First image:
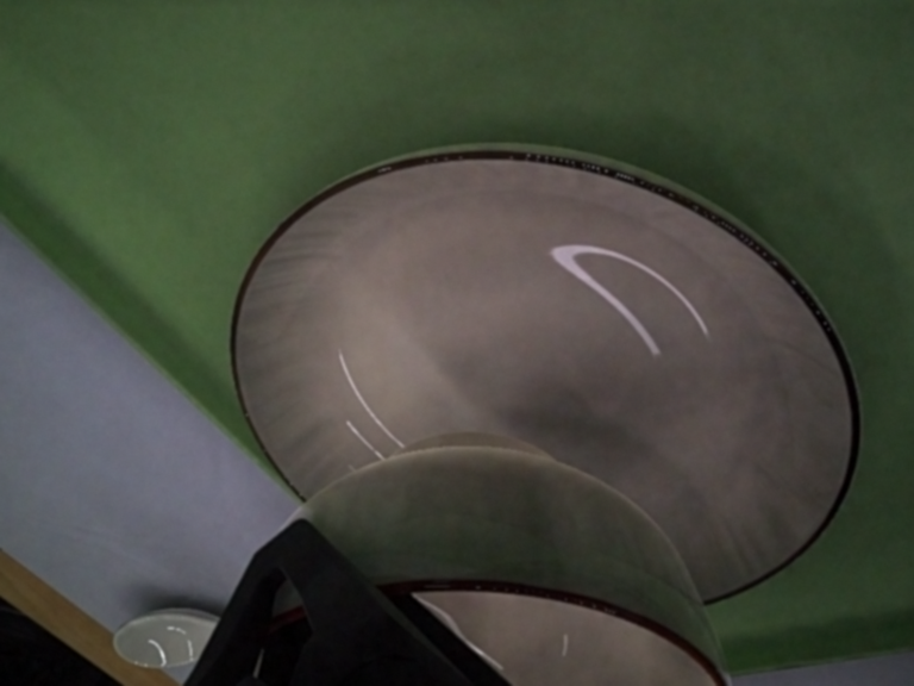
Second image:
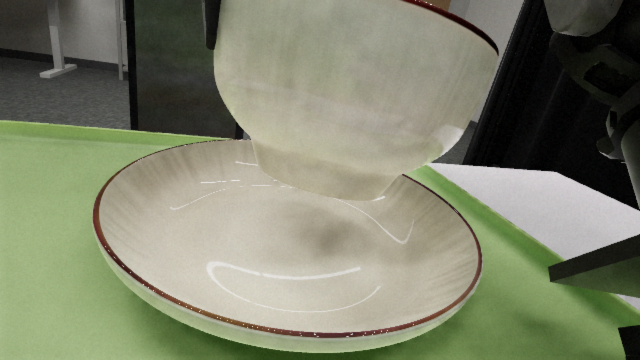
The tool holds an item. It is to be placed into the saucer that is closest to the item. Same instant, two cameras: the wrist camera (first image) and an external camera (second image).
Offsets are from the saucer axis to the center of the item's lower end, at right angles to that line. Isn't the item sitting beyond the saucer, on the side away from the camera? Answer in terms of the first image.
Yes
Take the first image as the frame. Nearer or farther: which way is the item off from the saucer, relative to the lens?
Farther
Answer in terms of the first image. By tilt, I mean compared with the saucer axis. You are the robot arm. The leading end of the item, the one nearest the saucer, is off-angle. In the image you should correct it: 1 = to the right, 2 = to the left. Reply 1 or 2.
1
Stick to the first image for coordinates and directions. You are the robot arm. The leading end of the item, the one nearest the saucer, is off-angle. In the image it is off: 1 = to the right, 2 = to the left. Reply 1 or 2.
2
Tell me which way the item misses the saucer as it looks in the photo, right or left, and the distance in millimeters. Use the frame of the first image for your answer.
Left, 7.7 millimeters
